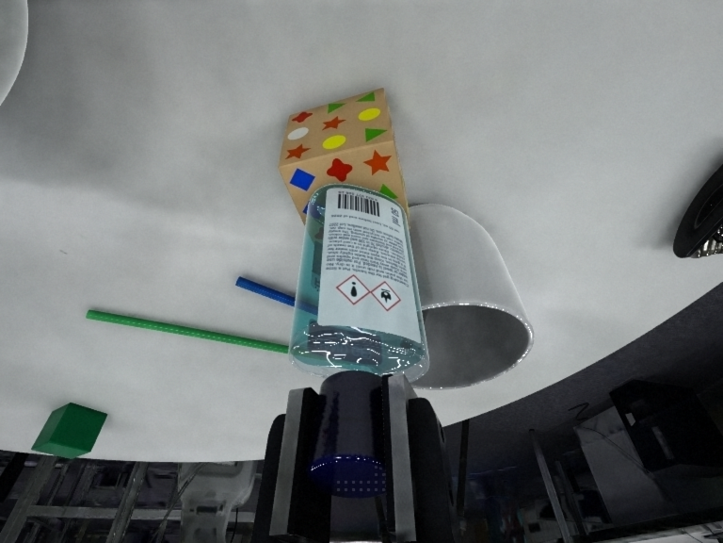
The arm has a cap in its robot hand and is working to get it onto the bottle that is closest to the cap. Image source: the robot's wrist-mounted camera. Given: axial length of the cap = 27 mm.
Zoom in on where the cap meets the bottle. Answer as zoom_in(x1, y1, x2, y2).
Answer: zoom_in(260, 340, 460, 540)
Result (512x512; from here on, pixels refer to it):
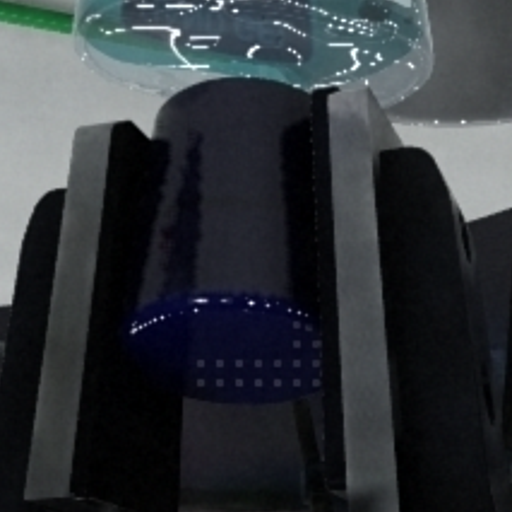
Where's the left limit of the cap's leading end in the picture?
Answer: x=153, y=130
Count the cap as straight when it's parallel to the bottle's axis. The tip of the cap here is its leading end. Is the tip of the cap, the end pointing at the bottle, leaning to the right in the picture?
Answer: Yes
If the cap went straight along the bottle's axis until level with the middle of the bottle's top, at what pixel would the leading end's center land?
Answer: x=247, y=89
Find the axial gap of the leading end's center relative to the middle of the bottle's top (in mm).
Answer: 6.0 mm
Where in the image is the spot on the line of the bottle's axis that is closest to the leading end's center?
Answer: x=259, y=135
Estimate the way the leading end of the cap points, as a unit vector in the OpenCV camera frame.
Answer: [0.05, -0.61, 0.79]
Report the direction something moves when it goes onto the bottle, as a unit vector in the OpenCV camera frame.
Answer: [-0.02, -0.73, 0.68]
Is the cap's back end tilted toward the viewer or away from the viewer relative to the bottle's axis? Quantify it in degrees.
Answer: toward, 9.8°
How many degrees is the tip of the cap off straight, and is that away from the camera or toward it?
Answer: 9.8°, away from the camera
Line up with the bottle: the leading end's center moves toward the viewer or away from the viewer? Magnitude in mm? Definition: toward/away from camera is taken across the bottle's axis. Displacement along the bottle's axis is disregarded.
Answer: away, 0.5 mm
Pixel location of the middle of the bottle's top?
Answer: x=258, y=90
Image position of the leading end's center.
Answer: x=247, y=134
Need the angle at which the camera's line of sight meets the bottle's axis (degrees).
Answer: 63.4°
